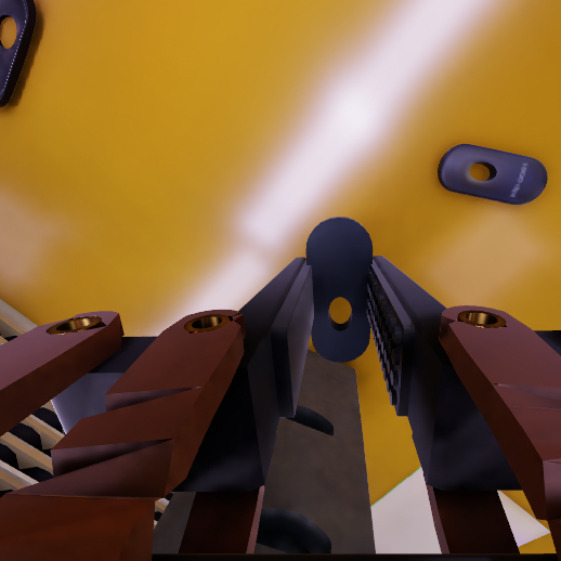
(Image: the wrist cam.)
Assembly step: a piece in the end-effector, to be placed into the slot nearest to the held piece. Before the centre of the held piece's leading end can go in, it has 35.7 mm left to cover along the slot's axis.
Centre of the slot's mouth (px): (306, 416)
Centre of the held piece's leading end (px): (340, 358)
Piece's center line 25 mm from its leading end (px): (340, 303)
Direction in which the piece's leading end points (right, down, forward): [0.02, 0.93, 0.36]
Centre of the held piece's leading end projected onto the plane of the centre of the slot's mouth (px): (306, 420)
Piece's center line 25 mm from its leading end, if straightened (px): (368, 307)

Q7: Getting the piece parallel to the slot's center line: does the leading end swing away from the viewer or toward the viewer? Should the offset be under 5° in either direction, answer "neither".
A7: Toward

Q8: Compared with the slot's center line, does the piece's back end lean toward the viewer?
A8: Yes

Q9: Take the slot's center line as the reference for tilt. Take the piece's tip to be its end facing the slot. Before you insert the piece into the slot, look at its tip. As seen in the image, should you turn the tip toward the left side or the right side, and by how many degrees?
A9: The left side, 25 degrees

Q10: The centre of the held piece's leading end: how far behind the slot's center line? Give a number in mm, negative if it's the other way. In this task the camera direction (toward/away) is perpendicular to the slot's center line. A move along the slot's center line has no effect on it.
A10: -2.0

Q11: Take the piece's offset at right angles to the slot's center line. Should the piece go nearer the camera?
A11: No
